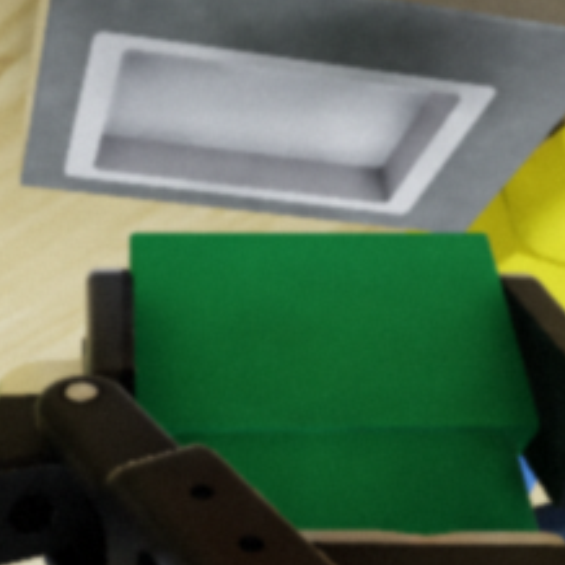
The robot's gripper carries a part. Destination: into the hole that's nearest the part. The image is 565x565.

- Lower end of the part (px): [296, 283]
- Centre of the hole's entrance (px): [269, 134]
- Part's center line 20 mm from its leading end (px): [309, 376]
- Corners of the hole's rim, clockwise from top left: [123, 47], [463, 95], [387, 203], [92, 169]
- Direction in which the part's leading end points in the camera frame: [-0.01, -0.80, 0.60]
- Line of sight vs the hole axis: 49.9°
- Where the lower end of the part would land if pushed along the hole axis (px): [279, 137]
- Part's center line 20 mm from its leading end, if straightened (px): [308, 380]
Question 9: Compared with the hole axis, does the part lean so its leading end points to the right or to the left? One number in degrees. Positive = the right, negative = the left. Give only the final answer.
-0.7
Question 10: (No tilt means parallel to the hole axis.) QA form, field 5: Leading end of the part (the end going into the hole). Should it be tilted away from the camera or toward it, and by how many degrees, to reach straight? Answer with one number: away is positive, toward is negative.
-3.8°
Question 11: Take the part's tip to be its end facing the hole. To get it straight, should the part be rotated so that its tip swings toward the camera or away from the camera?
Toward the camera
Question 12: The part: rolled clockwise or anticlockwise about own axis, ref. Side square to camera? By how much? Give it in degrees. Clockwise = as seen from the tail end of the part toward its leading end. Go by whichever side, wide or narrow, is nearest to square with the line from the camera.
12.8° clockwise
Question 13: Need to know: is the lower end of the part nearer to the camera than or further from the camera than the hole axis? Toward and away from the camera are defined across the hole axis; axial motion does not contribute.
Further
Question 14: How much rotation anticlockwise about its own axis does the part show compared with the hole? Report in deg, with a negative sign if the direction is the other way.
10.5
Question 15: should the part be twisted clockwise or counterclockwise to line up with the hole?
clockwise
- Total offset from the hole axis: 2.5 mm
